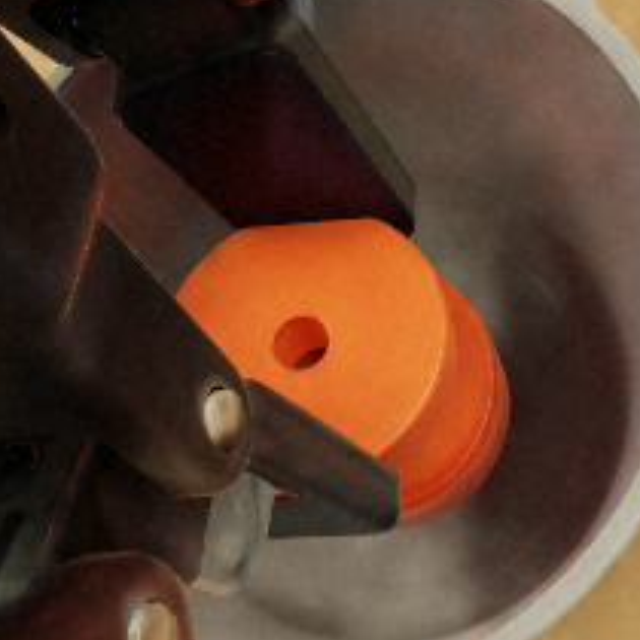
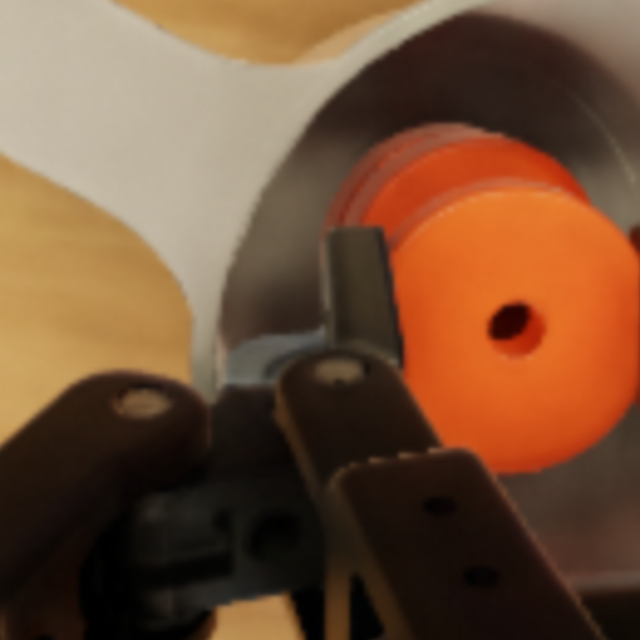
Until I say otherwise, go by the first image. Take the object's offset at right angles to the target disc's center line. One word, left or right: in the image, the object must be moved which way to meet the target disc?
right

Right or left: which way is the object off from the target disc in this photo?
It's off to the left.

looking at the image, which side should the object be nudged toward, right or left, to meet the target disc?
right

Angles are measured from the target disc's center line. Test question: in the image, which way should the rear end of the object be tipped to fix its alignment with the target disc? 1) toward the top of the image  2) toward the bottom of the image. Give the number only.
2

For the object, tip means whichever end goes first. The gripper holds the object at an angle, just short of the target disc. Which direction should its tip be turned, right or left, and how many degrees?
Right, 3 degrees
